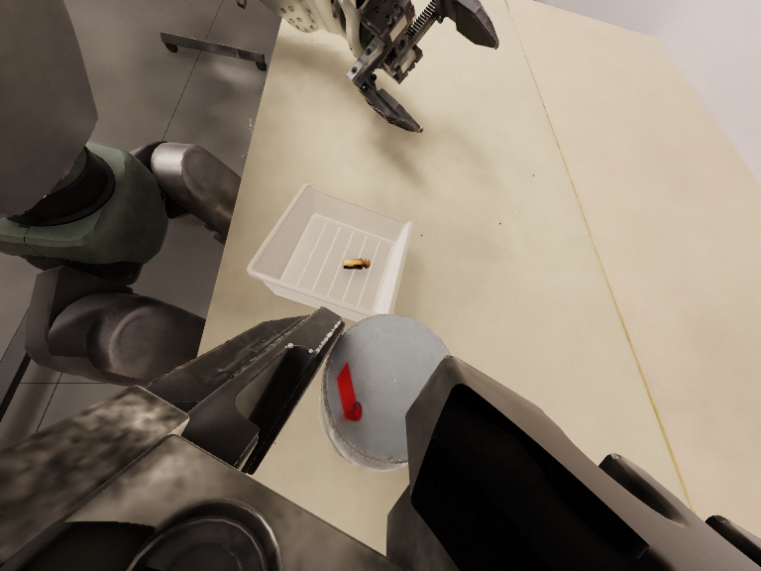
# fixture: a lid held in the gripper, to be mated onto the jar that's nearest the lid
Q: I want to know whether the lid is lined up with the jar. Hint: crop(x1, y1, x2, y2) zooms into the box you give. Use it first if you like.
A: crop(240, 220, 530, 510)
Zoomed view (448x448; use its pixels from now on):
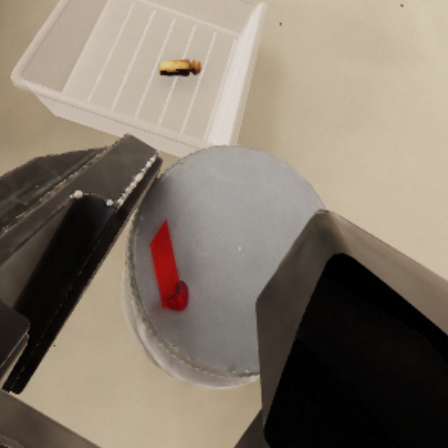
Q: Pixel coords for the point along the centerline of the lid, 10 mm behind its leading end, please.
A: [242, 248]
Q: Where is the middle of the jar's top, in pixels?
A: [226, 285]
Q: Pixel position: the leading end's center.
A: [230, 251]
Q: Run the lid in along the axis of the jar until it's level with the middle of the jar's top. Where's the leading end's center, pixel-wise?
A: [226, 251]
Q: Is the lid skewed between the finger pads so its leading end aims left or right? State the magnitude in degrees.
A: Right, 1.0°
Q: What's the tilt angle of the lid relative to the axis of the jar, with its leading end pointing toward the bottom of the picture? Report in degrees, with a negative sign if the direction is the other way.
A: 0.8
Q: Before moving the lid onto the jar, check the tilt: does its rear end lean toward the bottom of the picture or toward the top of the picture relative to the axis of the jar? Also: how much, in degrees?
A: Up, 0.8°
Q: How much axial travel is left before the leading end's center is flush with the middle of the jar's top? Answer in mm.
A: Unclear when looking along the axis: probably 0 to 10 mm. A look from the side would settle it.
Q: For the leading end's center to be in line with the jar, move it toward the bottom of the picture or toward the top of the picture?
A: Down
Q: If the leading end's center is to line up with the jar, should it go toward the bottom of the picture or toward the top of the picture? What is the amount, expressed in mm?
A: Down, 7.9 mm
